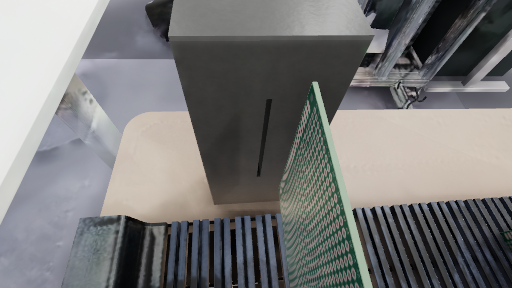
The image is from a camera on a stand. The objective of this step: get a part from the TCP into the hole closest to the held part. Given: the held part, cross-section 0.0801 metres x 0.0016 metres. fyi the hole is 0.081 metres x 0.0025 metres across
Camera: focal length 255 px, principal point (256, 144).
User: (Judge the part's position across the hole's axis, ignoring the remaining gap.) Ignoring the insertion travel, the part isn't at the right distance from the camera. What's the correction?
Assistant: Move it farther from the camera.

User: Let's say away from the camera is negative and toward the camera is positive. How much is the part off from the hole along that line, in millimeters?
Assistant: +31.7 mm

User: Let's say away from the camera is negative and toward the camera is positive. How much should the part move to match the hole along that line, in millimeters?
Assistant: -31.7 mm

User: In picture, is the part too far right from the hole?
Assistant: Yes

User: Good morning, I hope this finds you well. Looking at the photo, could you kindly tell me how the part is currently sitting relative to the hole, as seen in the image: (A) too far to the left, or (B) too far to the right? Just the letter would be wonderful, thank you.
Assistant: B

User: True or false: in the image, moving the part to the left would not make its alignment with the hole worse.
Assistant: True
